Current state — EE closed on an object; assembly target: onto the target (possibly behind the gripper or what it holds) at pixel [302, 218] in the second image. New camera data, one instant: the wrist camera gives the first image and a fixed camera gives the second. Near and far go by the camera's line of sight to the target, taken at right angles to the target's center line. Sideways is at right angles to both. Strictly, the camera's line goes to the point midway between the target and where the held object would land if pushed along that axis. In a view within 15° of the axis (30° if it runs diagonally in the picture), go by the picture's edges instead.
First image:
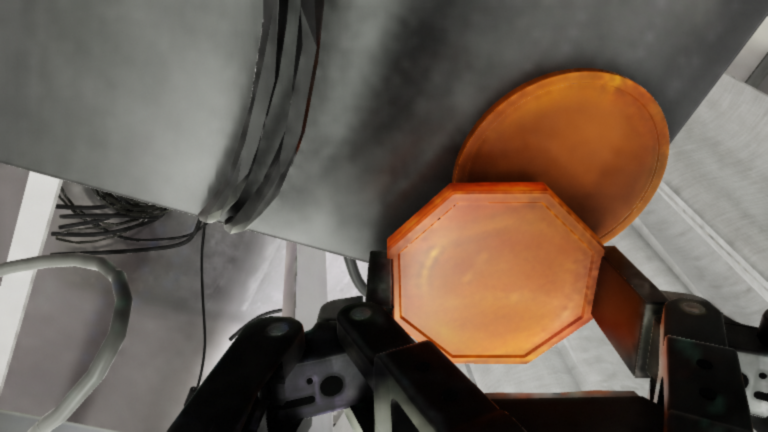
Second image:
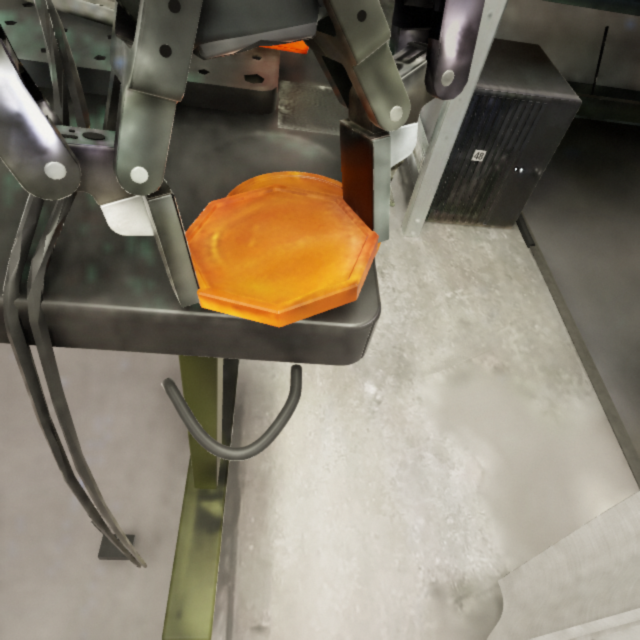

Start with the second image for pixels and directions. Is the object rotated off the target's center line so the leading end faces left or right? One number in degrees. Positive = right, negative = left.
9

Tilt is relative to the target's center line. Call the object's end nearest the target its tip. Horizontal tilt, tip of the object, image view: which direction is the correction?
Left

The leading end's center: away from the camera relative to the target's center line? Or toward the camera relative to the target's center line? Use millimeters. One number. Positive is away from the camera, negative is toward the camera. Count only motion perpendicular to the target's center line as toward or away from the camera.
-34.3

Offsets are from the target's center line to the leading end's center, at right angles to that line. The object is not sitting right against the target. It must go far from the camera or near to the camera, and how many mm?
Far from the camera, by 34.3 mm.

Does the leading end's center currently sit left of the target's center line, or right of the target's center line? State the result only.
Left

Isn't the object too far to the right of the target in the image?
No
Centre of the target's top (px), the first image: (561,178)
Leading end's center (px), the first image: (489,273)
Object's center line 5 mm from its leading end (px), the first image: (492,282)
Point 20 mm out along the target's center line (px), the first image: (590,214)
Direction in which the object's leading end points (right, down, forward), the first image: [0.01, -0.47, 0.88]
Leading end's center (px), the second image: (278,255)
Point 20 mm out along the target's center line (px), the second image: (309,176)
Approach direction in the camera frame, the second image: [-0.14, 0.64, 0.75]
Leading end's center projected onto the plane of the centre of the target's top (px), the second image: (276,274)
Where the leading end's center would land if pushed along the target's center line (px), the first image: (481,254)
